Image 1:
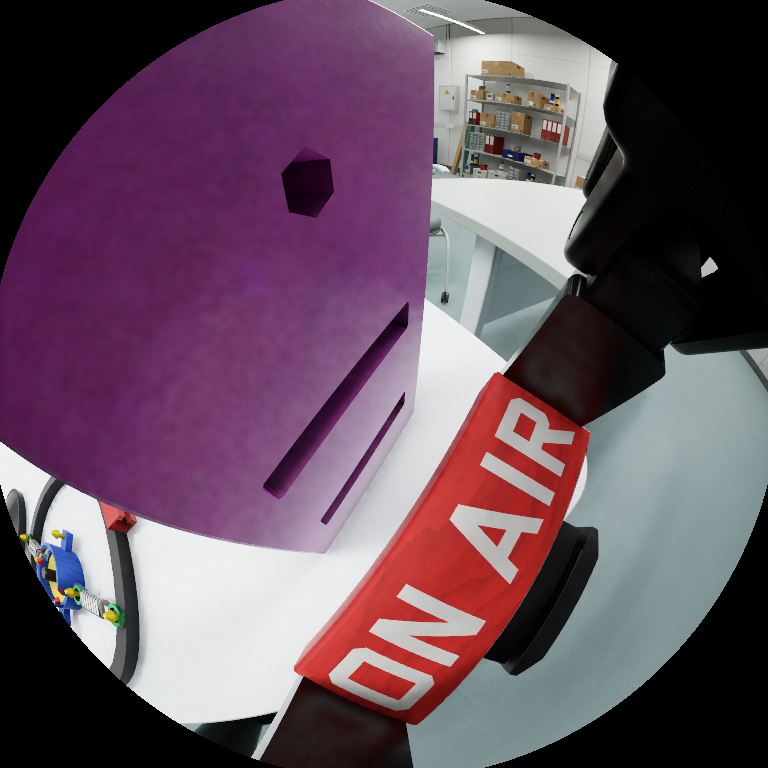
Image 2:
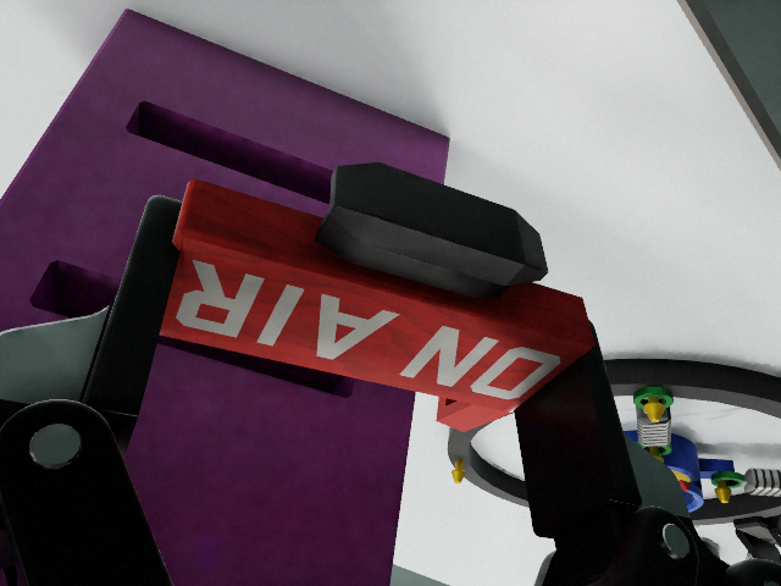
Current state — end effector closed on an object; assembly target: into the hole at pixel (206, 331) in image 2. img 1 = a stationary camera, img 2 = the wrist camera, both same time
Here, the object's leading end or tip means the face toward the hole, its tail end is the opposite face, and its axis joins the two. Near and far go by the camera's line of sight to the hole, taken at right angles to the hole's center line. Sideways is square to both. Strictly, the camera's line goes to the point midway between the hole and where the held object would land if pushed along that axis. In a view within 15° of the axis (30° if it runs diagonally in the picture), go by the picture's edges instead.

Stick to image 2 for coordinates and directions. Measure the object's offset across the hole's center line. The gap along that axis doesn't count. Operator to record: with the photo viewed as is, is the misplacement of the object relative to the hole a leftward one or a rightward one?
Rightward

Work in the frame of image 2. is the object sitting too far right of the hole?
yes

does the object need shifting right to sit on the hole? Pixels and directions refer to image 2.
no

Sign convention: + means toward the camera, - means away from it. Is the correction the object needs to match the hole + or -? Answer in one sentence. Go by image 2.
The correction is -.

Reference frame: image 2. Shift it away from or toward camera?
Away

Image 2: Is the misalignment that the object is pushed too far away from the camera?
No

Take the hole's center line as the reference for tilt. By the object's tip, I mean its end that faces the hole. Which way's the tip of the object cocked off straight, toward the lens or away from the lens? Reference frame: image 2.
Toward

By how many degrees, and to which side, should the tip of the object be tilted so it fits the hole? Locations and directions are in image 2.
2° to the right

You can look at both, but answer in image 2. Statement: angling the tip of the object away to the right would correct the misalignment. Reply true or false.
true

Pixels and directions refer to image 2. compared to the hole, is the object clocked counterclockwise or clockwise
counterclockwise

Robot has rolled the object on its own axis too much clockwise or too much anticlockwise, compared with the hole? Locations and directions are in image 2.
anticlockwise
